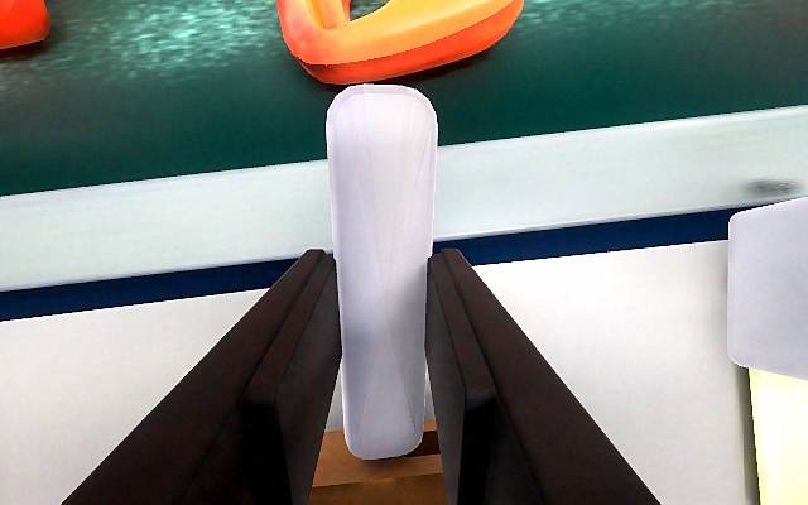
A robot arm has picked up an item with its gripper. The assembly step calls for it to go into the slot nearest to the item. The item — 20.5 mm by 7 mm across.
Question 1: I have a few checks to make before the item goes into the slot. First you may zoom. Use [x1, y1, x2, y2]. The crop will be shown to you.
[200, 65, 640, 505]
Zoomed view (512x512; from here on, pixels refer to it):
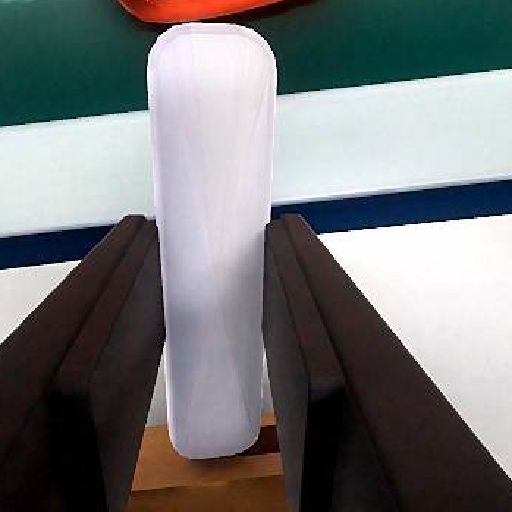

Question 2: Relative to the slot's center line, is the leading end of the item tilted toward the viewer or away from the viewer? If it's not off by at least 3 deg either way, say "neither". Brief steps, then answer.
If it were straight, the item would be seen about 51° from end-on
It's seen about 39° from end-on
Its tail end leans 51 - 39 = 12° toward the viewer, so its leading end points away from the viewer
=> away

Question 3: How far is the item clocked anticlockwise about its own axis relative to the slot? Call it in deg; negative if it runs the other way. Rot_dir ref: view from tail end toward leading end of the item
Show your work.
Across its leading end, its midline runs from x=183, y=452 to x=246, y=444
Matched to the slot, that would run from x=183, y=448 to x=247, y=447
So it's rolled about 8° anticlockwise
=> 8

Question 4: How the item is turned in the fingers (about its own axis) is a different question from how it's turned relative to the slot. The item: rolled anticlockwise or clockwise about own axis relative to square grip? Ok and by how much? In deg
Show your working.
Across its leading end, its midline runs from x=183, y=452 to x=246, y=444
Square in the fingers, that would run from x=183, y=448 to x=247, y=447
So it's rolled about 7° anticlockwise
=> anticlockwise, 7 deg

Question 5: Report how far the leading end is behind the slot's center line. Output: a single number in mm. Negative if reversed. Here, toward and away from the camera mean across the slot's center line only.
-1.6

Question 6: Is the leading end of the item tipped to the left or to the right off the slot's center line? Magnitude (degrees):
left, 7 deg

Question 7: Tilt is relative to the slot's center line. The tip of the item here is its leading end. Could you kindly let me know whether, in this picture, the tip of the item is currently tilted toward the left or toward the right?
The tip is tilted toward the left.
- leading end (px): x=215, y=448
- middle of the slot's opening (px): x=278, y=437
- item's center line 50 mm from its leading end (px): x=213, y=249
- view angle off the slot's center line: 51 deg
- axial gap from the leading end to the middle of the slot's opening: 1.1 mm
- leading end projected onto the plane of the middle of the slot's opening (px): x=215, y=452
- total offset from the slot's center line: 15.1 mm
